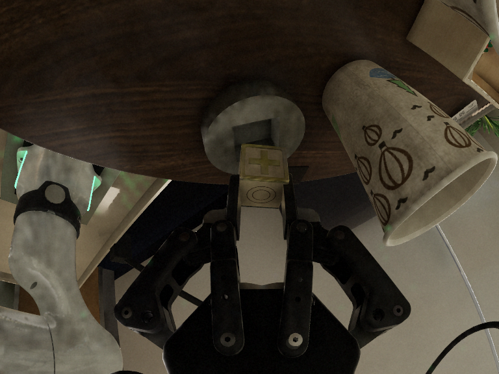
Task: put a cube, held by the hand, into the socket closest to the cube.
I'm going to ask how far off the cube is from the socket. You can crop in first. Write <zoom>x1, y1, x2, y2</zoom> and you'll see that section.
<zoom>170, 110, 310, 250</zoom>
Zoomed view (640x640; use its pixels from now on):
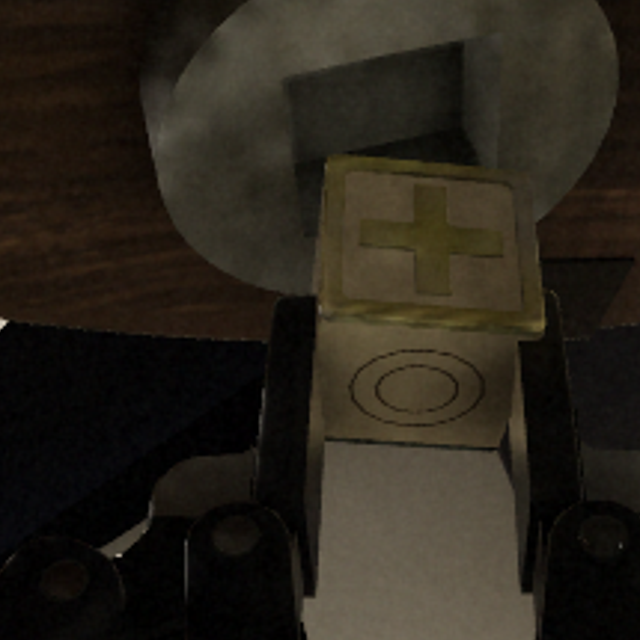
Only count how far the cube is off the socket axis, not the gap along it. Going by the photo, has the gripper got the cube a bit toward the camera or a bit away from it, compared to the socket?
A bit away from the camera, 10 mm.
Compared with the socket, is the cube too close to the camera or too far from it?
Too far
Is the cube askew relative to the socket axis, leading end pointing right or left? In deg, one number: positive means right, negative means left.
15
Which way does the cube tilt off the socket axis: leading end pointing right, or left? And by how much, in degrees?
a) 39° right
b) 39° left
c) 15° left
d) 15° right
d
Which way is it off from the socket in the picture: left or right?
Left
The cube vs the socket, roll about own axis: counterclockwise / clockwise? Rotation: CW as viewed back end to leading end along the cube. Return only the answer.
Clockwise
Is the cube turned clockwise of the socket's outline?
Yes.
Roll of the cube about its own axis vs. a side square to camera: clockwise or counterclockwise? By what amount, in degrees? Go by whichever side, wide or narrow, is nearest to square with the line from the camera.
Clockwise, 9°
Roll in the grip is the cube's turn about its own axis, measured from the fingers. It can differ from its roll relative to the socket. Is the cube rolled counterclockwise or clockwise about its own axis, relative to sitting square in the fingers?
Clockwise
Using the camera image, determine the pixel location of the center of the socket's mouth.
[398, 140]
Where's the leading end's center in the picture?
[414, 232]
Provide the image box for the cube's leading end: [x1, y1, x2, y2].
[311, 151, 529, 302]
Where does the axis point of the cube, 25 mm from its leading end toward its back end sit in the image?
[416, 365]
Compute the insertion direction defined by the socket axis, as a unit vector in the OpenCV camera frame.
[-0.26, -0.78, 0.58]
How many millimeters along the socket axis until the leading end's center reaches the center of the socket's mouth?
10 mm
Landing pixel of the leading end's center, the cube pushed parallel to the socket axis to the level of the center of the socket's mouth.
[396, 189]
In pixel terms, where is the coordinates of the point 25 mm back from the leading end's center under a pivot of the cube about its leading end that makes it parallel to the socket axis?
[465, 359]
